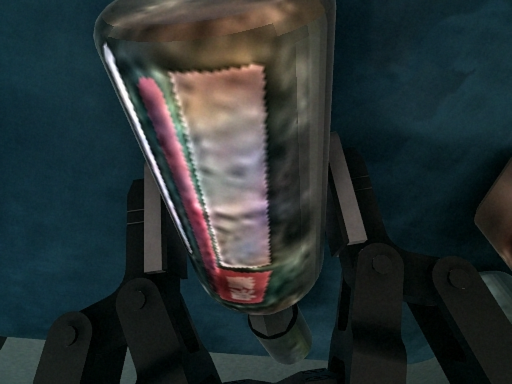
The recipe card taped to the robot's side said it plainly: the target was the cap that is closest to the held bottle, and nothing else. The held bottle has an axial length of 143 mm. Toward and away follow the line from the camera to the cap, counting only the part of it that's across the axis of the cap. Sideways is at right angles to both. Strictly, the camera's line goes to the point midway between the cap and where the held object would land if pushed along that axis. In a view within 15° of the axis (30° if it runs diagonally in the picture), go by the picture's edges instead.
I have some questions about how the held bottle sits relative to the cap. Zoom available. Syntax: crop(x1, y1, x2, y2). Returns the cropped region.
crop(160, 210, 320, 370)
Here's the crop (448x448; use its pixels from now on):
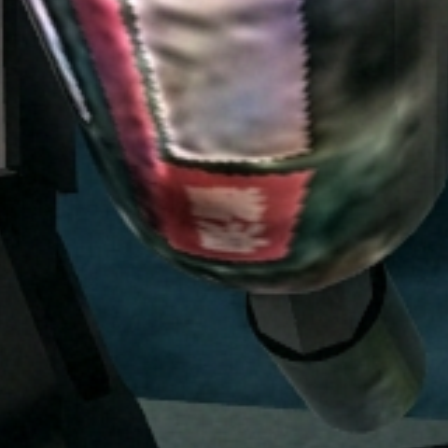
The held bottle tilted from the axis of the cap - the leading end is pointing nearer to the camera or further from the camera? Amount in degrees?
9° further
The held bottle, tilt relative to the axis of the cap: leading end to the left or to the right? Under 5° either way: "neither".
left
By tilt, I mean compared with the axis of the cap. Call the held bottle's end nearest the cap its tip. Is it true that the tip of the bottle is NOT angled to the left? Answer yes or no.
no
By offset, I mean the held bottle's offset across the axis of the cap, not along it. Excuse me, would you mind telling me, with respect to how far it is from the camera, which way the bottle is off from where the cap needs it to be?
Too near the camera
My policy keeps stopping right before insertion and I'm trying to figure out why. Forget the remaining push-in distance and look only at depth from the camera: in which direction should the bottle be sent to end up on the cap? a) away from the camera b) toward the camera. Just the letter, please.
a
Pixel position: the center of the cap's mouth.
[314, 288]
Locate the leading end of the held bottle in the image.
[309, 291]
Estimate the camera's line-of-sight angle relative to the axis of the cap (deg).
33
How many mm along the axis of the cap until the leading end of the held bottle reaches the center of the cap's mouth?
5.5 mm
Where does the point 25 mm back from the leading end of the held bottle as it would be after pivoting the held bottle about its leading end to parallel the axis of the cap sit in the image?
[262, 216]
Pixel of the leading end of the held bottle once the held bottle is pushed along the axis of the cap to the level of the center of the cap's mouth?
[318, 305]
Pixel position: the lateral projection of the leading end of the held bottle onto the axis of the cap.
[305, 274]
